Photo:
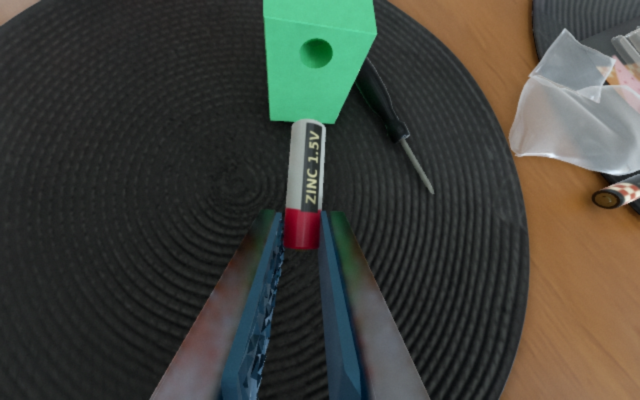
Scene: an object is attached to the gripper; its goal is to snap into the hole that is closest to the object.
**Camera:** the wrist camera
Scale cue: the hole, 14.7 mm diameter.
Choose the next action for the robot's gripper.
Tilt the object's tail end 7 deg to the right, pivoting on its leading end. Shift the object 5.0 mm to the right and 1.7 mm toward the viewer. Then guide it straight in.
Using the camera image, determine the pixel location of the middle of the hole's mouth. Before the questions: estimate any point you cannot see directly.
[315, 54]
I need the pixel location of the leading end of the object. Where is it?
[308, 126]
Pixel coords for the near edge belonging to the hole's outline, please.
[315, 38]
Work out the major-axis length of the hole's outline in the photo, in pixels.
34 px
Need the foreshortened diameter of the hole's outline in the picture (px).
30 px
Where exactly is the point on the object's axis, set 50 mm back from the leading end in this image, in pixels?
[301, 249]
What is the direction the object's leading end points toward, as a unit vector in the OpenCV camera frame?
[0.05, -0.99, 0.16]
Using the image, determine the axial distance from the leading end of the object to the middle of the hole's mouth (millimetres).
33.1 mm
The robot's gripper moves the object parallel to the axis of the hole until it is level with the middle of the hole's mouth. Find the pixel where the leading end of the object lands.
[304, 58]
